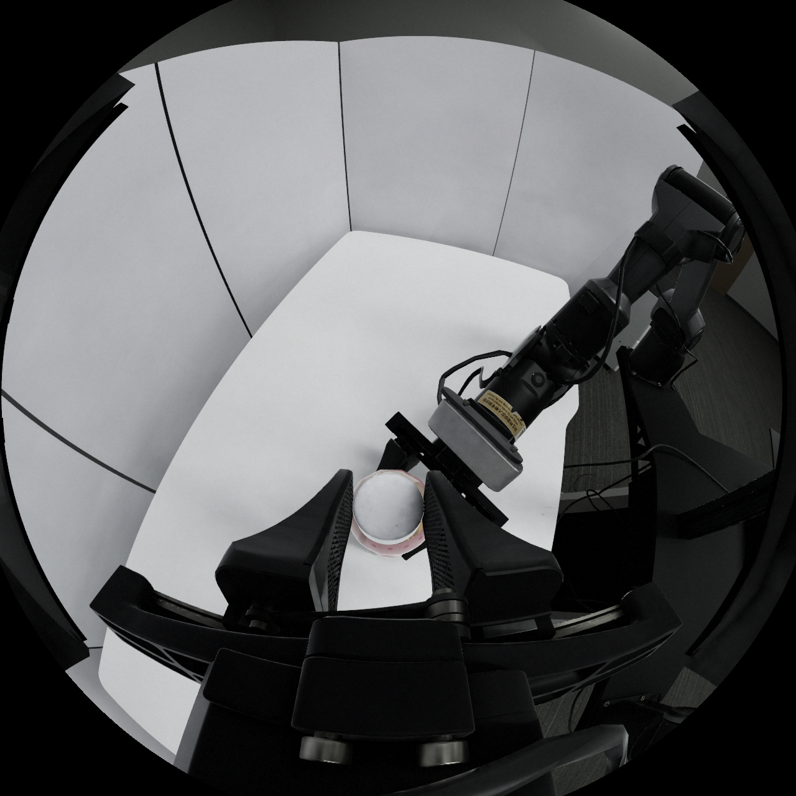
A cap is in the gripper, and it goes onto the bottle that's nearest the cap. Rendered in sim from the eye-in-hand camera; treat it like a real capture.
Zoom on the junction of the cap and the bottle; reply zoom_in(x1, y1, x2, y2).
zoom_in(280, 430, 470, 620)
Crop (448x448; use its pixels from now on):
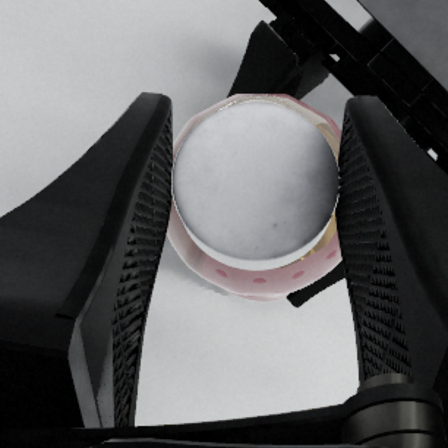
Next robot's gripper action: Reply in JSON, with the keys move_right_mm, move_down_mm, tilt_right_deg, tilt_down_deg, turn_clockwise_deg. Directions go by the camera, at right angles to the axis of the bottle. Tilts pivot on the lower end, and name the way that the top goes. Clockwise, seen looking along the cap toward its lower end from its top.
{"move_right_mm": -0.2, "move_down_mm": -14.8, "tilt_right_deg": -1, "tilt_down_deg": 5, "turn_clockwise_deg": 0}
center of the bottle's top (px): (257, 147)
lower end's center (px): (255, 194)
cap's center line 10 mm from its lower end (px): (255, 181)
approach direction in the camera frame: [-0.01, 0.53, 0.85]
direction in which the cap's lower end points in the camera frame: [-0.02, 0.60, 0.80]
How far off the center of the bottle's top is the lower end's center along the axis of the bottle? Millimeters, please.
Unclear when looking along the axis: probably 15 to 32 mm. A look from the side would help.
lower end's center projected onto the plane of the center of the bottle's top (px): (257, 210)
